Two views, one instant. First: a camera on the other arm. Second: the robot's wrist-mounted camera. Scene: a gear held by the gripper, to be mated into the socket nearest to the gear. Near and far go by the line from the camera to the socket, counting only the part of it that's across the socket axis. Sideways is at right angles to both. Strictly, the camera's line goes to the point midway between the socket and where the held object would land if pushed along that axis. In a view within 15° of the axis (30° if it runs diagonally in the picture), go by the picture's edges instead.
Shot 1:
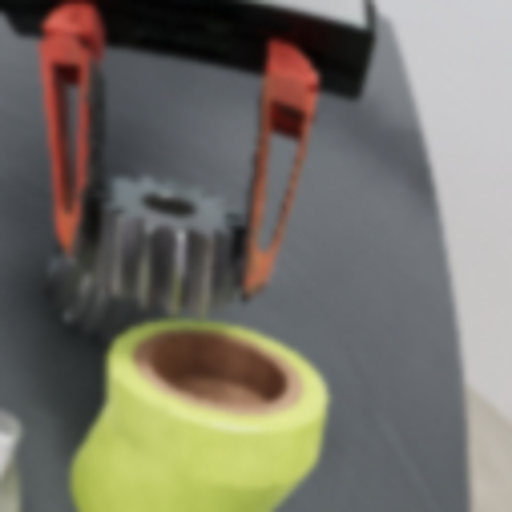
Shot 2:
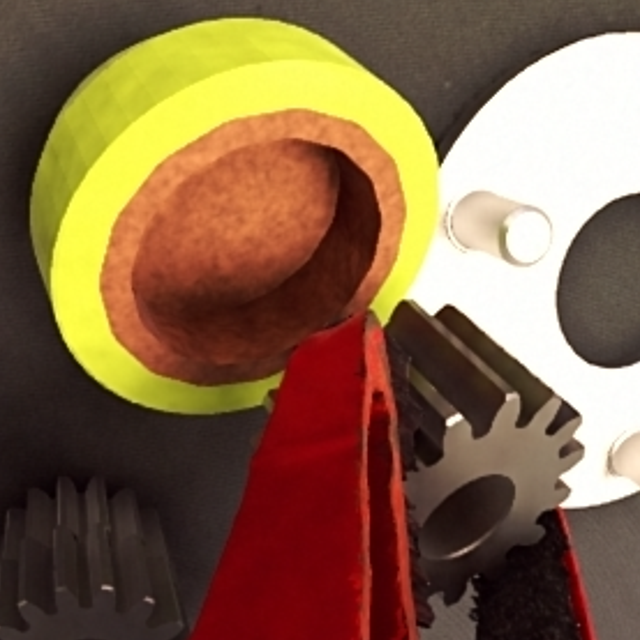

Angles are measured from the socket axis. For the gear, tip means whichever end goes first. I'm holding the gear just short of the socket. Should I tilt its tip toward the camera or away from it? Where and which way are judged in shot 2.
Toward the camera.

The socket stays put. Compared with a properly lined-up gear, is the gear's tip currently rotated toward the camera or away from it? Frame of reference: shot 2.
The tip is rotated 5° away from the camera.

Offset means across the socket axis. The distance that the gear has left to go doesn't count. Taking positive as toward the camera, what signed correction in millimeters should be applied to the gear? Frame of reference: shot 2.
+18.0 mm

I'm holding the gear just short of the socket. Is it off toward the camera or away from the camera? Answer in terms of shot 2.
It's off away from the camera.
